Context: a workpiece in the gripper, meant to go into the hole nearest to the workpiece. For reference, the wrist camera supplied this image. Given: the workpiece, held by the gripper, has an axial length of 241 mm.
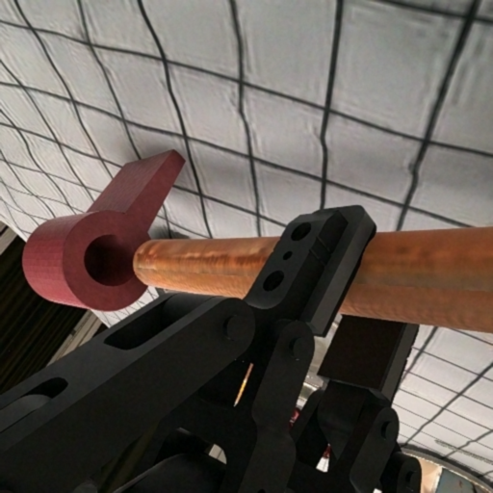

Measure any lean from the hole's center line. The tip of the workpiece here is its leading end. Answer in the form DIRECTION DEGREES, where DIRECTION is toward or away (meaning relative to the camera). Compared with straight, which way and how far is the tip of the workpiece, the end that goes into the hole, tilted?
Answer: away 4

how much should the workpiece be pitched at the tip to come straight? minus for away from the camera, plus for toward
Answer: +4°

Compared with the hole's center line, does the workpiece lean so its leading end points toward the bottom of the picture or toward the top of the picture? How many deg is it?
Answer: 1° up

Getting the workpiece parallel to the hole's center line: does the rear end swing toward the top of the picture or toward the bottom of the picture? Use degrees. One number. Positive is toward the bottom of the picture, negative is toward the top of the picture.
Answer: -1

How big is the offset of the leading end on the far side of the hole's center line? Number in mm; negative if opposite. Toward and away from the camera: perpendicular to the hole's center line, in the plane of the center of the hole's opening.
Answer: 19.2
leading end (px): [155, 263]
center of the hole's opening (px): [111, 260]
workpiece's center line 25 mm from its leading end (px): [180, 264]
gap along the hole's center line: 8.3 mm
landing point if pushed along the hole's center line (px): [146, 262]
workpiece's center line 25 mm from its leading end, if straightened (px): [184, 263]
